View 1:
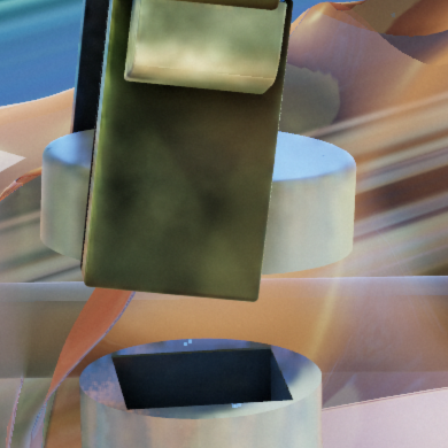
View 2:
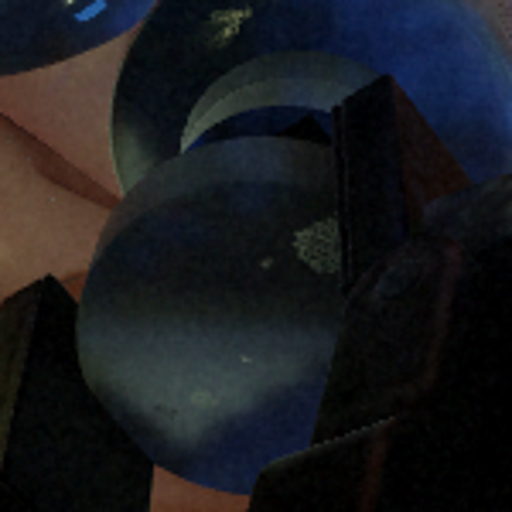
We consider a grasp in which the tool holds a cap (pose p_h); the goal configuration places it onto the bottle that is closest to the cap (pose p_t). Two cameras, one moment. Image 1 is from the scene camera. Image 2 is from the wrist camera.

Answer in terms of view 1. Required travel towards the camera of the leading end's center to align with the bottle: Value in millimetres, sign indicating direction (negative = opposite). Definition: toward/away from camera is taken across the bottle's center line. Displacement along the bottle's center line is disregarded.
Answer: -0.1
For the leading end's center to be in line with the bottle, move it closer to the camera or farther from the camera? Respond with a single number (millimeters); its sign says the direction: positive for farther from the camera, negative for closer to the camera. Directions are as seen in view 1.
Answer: 0.1
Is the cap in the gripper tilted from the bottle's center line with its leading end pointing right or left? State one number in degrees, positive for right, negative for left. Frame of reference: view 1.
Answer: -3
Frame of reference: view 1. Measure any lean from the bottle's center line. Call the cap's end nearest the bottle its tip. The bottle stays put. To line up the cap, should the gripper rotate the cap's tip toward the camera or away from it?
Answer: Rotate the tip 5° away from the camera.
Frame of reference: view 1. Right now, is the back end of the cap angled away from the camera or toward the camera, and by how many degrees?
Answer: Away from the camera, 5 degrees
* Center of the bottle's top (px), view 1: (200, 377)
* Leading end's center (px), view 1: (196, 240)
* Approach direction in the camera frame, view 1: [0.01, 0.95, 0.32]
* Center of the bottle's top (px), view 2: (291, 224)
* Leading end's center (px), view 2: (267, 297)
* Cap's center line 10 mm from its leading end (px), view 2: (263, 344)
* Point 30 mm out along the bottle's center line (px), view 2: (253, 352)
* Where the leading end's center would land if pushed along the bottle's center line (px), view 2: (290, 223)
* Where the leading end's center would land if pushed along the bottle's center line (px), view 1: (199, 377)
